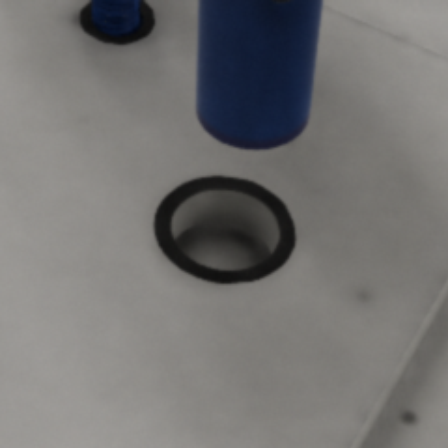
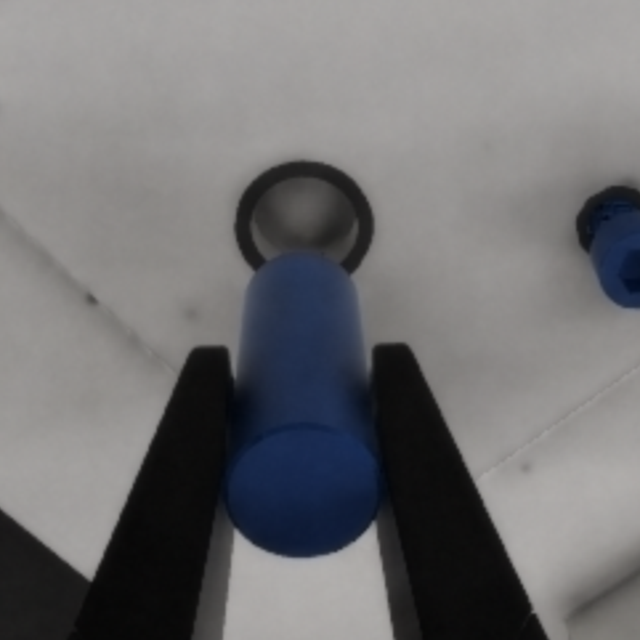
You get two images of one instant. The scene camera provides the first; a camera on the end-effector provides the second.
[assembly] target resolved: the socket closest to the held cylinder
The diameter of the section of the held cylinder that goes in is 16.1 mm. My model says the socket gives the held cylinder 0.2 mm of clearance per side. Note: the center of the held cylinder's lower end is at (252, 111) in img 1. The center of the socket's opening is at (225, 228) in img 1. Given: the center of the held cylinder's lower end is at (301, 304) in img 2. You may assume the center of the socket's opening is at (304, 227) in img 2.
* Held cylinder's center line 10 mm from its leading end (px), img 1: (256, 57)
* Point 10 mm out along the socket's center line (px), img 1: (232, 183)
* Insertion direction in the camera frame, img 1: [-0.11, 0.60, 0.79]
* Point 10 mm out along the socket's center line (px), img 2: (303, 252)
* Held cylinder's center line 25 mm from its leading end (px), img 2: (303, 383)
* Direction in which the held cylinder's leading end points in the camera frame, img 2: [-0.09, -0.41, 0.91]
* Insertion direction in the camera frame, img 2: [-0.06, -0.47, 0.88]
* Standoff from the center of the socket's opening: 24.6 mm
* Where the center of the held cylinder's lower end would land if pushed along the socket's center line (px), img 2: (303, 236)
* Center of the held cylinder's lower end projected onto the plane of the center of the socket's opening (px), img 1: (235, 227)
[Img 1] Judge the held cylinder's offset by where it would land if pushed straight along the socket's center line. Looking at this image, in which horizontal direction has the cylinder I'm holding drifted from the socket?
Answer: To the right.
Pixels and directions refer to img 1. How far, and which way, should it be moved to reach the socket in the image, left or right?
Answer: 1.5 mm left
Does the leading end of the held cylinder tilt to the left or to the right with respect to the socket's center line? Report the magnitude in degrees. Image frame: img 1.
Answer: 4 degrees right
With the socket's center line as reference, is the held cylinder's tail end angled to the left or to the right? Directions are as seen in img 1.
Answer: Left
